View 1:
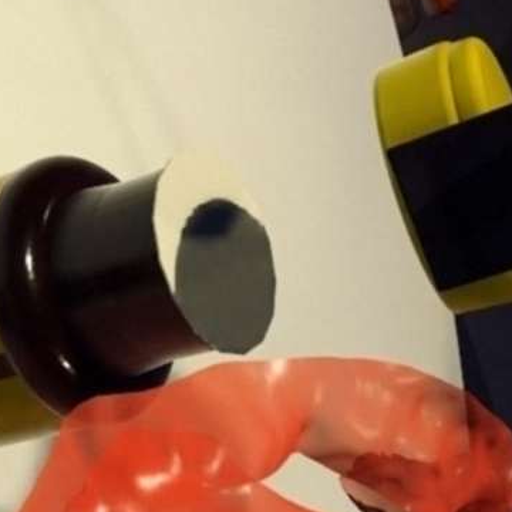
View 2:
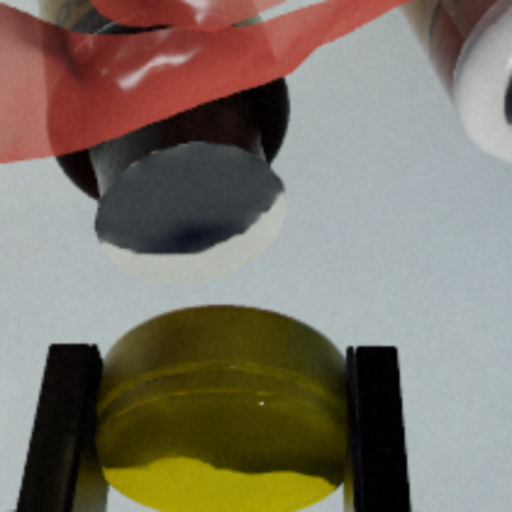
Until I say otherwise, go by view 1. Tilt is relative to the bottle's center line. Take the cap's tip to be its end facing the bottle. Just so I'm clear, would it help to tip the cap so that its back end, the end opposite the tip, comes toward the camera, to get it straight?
Yes

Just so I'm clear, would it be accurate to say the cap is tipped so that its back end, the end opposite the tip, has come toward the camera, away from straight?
No

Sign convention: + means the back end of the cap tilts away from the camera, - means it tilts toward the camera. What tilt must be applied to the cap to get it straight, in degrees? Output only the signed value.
-12
